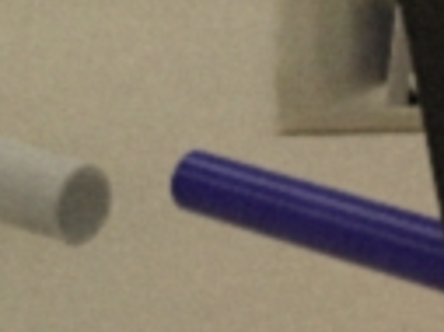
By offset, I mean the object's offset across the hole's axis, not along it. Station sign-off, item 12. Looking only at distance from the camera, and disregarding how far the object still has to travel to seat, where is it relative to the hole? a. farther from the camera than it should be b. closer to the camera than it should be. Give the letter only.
b
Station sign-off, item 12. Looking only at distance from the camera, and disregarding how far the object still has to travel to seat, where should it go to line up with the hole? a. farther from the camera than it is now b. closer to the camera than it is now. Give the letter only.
a
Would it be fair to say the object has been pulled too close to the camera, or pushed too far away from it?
pulled
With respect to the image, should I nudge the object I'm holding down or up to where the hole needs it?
down
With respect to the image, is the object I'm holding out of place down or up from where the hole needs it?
up
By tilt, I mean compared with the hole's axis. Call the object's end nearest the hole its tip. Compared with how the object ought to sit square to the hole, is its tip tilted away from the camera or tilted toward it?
Away from the camera
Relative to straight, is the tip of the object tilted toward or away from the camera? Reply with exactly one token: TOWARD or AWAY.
AWAY
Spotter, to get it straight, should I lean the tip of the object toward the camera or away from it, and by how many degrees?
Toward the camera, 3°
